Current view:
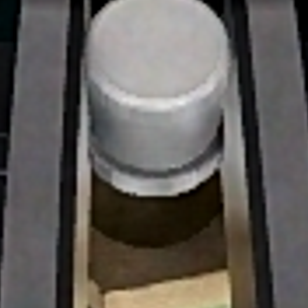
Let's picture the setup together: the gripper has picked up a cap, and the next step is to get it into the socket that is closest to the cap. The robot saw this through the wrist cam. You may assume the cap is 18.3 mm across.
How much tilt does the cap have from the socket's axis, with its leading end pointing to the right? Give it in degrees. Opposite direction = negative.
1
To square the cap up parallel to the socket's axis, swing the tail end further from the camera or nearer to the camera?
nearer
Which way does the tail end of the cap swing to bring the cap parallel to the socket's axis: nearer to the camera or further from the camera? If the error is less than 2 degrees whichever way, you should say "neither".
nearer
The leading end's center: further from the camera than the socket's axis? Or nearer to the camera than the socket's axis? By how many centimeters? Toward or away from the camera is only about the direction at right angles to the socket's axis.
0.0 cm
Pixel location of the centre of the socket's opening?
(149, 169)
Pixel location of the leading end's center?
(153, 128)
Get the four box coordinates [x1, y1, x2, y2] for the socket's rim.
[66, 95, 231, 248]
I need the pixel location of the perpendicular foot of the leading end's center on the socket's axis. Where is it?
(151, 131)
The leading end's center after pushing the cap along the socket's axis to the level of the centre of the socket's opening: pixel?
(151, 167)
